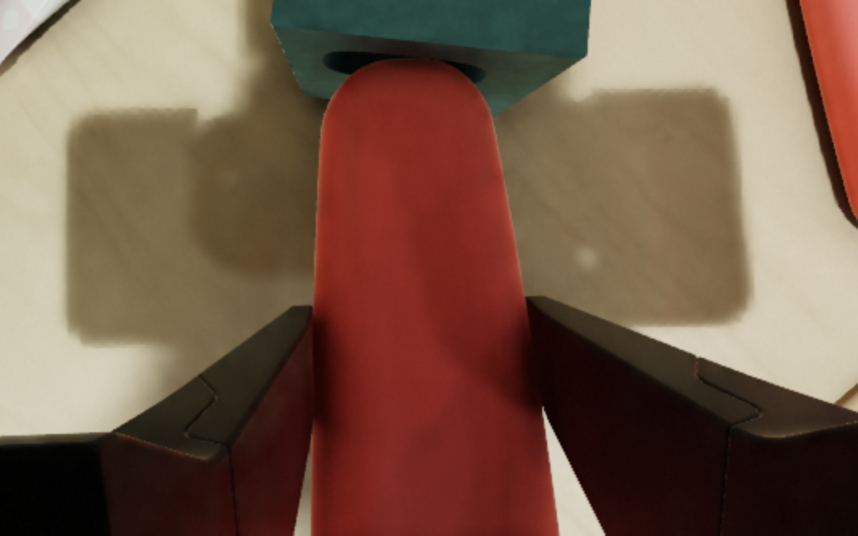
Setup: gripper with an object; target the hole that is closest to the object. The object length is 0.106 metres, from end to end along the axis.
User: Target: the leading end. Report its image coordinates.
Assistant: (401, 65)
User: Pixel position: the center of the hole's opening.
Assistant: (402, 69)
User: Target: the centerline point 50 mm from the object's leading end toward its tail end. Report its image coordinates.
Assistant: (417, 314)
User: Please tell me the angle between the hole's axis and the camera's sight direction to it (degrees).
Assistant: 75 degrees
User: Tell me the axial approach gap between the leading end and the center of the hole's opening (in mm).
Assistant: 1.1 mm
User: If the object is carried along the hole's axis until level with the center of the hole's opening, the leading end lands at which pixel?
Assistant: (401, 60)
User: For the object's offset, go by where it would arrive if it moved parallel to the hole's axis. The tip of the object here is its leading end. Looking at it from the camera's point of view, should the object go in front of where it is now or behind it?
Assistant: behind
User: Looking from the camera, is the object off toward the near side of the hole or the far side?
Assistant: Near side
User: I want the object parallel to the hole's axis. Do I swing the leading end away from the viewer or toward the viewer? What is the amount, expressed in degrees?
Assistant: toward, 7 degrees
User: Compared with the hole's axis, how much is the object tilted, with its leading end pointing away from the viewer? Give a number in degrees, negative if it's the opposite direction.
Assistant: 7
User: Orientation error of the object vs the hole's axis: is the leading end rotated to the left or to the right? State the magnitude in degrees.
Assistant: left, 9 degrees
